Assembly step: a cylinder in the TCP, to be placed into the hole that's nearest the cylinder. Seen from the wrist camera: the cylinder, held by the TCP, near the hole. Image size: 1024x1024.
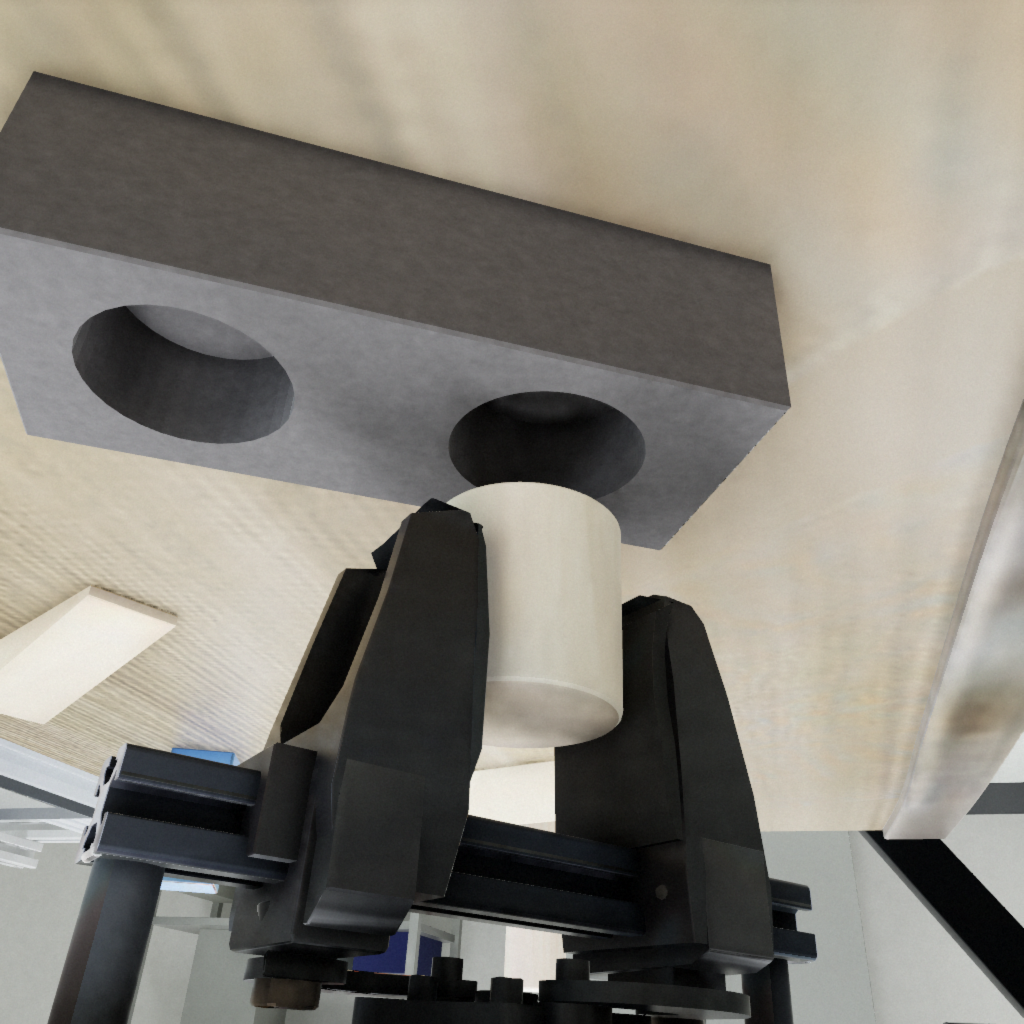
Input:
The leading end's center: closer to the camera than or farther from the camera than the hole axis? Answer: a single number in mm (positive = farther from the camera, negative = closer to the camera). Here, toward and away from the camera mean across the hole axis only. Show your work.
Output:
Leading end at [526, 532], hole at [546, 453]
Gap along the axis ≈ 14.0 mm
Pushed straight in, it lands at [529, 458]
Its miss has a component of 5.2 px farther from the camera
Scale that way ≈ 3.49 px/mm
Offset = 5.2 / 3.49 = 1.5 mm
Answer: 1.5
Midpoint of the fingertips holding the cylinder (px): [525, 579]
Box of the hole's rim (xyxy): [448, 391, 645, 505]
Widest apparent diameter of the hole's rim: 197 px
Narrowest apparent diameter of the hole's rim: 114 px
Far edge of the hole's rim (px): [543, 505]
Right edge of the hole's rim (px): [645, 457]
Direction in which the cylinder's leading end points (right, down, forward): [0.05, -0.85, 0.52]
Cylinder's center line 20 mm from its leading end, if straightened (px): [521, 651]
